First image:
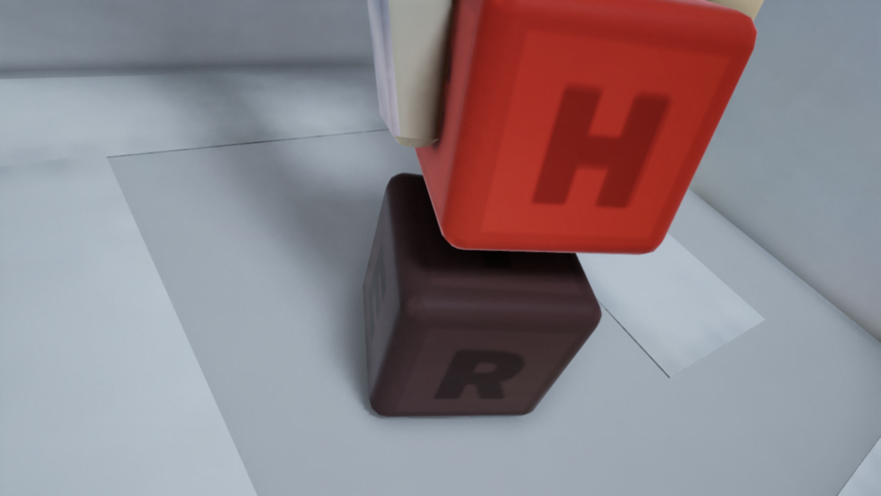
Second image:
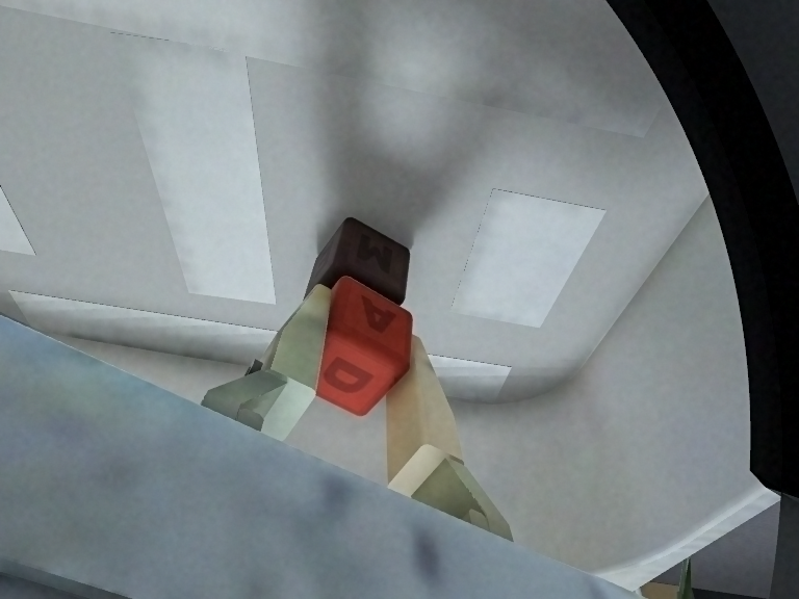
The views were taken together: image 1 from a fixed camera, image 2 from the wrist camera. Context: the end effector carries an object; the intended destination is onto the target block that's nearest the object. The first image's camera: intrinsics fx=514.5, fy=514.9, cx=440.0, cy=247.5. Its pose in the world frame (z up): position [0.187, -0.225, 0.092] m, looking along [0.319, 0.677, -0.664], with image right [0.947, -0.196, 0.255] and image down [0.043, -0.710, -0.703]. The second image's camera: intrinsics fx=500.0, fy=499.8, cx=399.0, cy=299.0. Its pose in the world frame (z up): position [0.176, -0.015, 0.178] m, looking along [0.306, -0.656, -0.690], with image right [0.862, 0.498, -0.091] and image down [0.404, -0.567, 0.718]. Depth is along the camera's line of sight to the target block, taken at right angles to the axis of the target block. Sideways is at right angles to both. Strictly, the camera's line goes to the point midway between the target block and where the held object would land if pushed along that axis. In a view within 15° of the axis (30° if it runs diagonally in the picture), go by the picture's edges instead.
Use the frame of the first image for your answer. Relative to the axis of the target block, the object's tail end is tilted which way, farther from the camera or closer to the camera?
farther
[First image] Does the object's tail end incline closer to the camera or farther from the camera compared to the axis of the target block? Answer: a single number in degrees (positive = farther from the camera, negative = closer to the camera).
7
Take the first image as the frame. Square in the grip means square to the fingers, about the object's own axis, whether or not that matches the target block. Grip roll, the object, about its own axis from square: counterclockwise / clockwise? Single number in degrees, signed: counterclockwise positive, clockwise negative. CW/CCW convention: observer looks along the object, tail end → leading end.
-1
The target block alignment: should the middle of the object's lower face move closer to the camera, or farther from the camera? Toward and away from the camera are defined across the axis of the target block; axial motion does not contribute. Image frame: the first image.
closer
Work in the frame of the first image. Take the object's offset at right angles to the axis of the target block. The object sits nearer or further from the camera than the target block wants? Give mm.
Further, 3.2 mm.
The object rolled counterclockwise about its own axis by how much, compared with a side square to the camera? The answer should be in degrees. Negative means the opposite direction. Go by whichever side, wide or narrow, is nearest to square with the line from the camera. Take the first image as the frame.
25
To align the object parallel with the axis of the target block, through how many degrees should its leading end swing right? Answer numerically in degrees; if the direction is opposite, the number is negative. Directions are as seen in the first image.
-9
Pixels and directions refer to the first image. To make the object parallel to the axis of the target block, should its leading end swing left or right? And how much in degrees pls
9 degrees left
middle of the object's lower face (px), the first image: (522, 202)
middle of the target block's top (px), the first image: (492, 234)
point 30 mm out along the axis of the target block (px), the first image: (565, 72)
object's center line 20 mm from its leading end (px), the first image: (554, 83)
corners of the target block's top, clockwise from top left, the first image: (393, 166), (549, 186), (608, 312), (412, 302)
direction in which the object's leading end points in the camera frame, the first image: [-0.15, 0.82, 0.55]
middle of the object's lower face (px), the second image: (358, 319)
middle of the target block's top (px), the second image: (351, 306)
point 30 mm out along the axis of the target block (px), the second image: (339, 363)
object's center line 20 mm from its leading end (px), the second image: (352, 350)
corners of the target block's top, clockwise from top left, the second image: (335, 266), (404, 302), (365, 340), (300, 310)
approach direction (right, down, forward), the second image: [0.09, -0.72, 0.69]
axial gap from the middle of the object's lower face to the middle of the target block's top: 6.3 mm
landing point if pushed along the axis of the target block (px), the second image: (360, 307)
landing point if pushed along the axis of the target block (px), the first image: (509, 229)
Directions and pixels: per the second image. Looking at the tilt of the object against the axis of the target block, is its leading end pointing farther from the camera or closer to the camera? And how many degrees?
11 degrees farther
